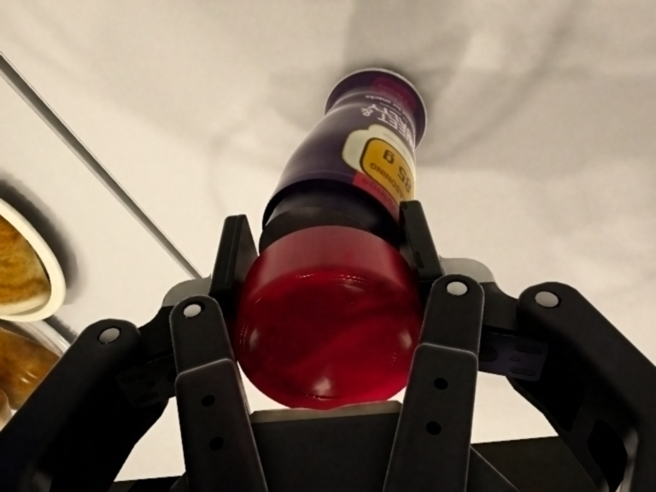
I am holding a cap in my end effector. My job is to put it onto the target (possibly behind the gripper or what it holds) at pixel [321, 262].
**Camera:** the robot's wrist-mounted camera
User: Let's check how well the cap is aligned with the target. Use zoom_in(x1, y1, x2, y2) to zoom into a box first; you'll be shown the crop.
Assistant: zoom_in(180, 130, 510, 460)
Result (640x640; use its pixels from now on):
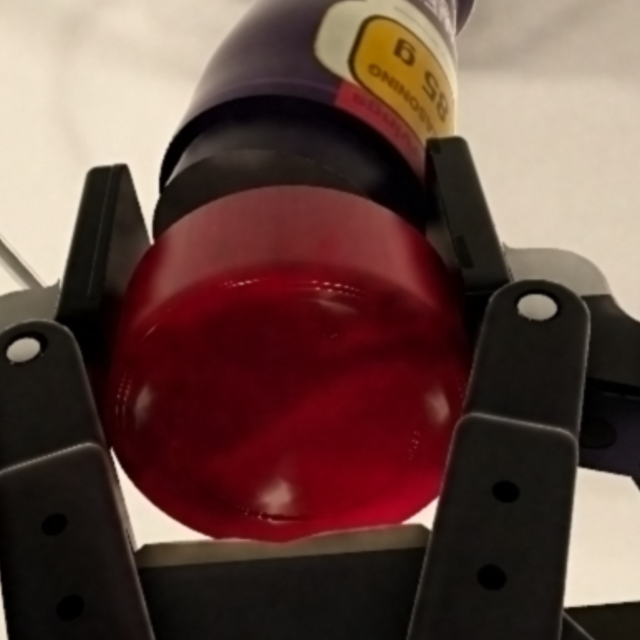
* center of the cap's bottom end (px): (290, 332)
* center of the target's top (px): (274, 256)
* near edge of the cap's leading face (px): (334, 188)
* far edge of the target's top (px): (247, 338)
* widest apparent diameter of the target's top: 258 px
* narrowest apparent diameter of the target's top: 188 px
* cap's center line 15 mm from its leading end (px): (292, 398)
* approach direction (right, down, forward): [0.23, -0.62, 0.75]
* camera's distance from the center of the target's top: 15.3 cm
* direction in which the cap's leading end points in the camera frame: [-0.01, -0.50, 0.86]
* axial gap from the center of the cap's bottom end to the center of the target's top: 15.6 mm
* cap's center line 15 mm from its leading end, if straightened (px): (266, 409)
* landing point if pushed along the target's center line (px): (312, 264)
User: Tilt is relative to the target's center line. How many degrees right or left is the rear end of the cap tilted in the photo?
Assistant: 11° right.
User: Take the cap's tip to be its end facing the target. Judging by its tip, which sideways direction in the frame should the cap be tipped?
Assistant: Right
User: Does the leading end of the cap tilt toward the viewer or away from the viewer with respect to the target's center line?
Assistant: away
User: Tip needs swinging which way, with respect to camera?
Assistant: Toward the camera.
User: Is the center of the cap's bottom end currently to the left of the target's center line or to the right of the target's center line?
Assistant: right
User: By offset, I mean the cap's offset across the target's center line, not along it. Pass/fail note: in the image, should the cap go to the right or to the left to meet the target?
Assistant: To the left
